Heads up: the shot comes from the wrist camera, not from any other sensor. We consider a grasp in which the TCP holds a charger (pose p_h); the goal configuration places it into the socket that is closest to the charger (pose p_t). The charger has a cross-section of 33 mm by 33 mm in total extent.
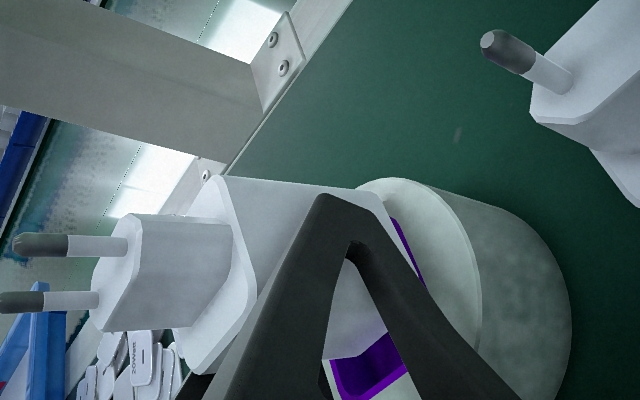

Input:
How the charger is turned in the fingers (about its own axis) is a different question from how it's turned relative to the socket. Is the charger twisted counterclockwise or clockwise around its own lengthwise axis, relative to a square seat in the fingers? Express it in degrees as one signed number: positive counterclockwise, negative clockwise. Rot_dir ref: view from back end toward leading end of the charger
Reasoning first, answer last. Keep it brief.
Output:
Across its leading end, its midline runs from (339, 221) to (388, 333)
Square in the fingers, that would run from (339, 221) to (388, 333)
So it's rolled about 0°
=> 0
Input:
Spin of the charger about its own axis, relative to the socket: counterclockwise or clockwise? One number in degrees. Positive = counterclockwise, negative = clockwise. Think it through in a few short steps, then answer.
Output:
Across its leading end, its midline runs from (339, 221) to (388, 333)
Matched to the socket, that would run from (338, 222) to (388, 332)
So it's rolled about 1° clockwise
=> -1
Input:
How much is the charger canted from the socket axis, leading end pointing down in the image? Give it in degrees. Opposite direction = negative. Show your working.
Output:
Leading end at (362, 273)
50 mm back along its center line: (173, 274)
If it were straight, that would be at (175, 242)
The difference has a component of 32.3 px down in the image
At about 5.04 px/mm, that's 32.3 / 5.04 = 6.4 mm
Its back end leans asin(6.4 / 50) = 7° that way, so its leading end points up in the image
=> -7
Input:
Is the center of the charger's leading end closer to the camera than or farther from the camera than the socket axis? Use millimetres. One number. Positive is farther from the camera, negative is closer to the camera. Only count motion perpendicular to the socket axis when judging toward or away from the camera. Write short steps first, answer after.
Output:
Leading end at (362, 273), socket at (368, 310)
Gap along the axis ≈ 4.9 mm
Pushed straight in, it lands at (376, 276)
Its miss has a component of 4.0 px closer to the camera
Scale that way ≈ 2.63 px/mm
Offset = 4.0 / 2.63 = 1.5 mm
=> -1.5
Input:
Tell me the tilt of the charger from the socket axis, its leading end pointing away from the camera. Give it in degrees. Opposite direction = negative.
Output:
1
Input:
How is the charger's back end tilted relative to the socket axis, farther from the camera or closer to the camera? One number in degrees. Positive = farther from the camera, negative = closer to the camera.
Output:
-1
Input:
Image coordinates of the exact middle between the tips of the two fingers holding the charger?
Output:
(305, 249)
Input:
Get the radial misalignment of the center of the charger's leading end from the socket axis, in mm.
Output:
8.9 mm
